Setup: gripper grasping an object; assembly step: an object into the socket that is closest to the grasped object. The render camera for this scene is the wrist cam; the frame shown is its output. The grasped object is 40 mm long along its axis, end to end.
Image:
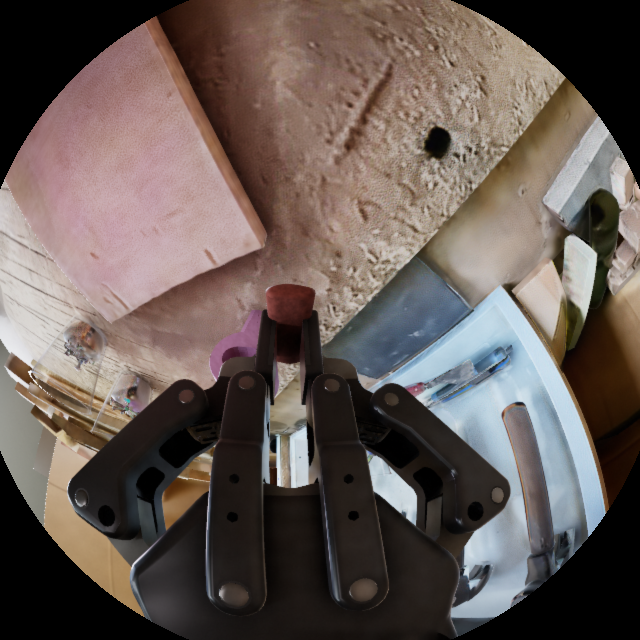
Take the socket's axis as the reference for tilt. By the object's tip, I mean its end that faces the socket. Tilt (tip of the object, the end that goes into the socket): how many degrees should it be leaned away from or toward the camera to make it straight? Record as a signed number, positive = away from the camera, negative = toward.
5°
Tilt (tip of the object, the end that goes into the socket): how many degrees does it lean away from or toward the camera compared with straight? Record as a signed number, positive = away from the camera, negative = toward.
-5°
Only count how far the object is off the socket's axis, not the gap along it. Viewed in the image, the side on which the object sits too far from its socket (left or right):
Right
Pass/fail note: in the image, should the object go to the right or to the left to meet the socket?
To the left
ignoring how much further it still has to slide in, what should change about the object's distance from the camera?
make it farther
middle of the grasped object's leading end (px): [288, 355]
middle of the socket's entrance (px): [242, 357]
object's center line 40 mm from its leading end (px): [290, 290]
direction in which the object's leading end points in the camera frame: [-0.12, 0.75, 0.65]
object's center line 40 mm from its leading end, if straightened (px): [288, 295]
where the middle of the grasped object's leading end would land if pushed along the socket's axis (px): [288, 365]
